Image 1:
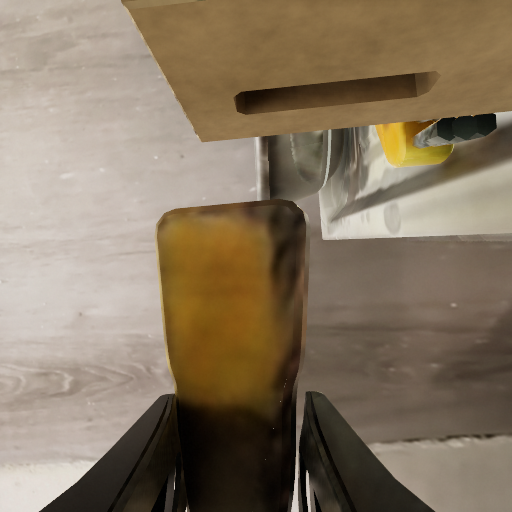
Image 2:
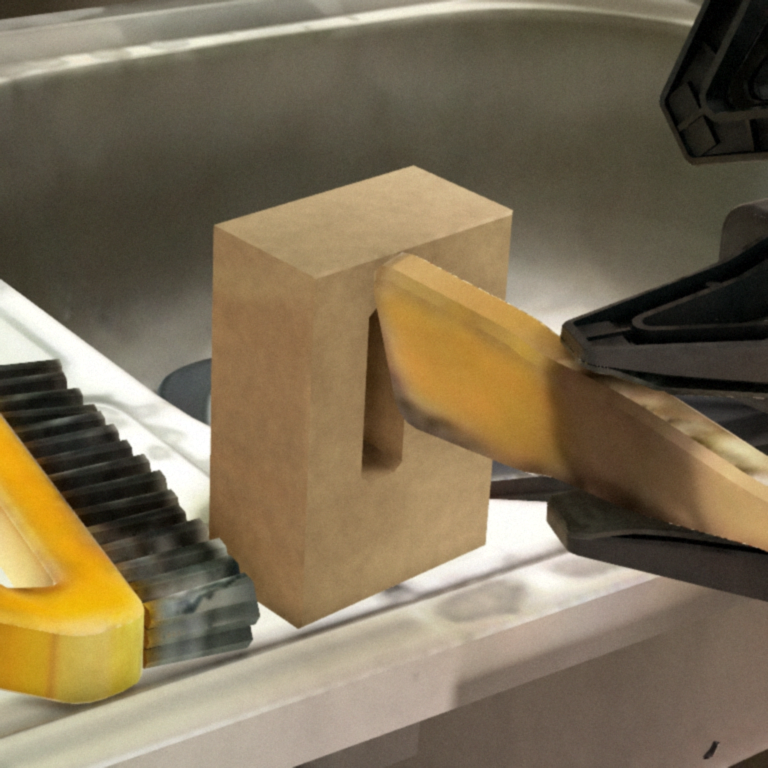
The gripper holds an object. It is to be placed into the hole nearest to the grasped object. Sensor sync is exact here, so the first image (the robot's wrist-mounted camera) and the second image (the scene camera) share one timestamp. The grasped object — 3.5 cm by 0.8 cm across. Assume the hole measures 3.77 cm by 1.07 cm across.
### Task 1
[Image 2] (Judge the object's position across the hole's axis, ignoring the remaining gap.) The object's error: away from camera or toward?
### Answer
Toward the camera.
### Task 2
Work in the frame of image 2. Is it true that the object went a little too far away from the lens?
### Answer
No
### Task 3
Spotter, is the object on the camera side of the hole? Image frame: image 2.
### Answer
Yes
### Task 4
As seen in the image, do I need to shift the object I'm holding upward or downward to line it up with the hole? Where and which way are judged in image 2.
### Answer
downward
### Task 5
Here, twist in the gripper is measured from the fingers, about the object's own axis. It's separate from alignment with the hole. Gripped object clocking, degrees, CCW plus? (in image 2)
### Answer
+18°
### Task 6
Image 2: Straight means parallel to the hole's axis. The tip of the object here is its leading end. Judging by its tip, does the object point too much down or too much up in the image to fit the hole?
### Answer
down
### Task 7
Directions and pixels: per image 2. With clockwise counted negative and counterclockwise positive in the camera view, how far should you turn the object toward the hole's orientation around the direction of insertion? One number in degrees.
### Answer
-14°
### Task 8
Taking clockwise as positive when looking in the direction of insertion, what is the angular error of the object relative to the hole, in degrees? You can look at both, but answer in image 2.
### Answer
-14°
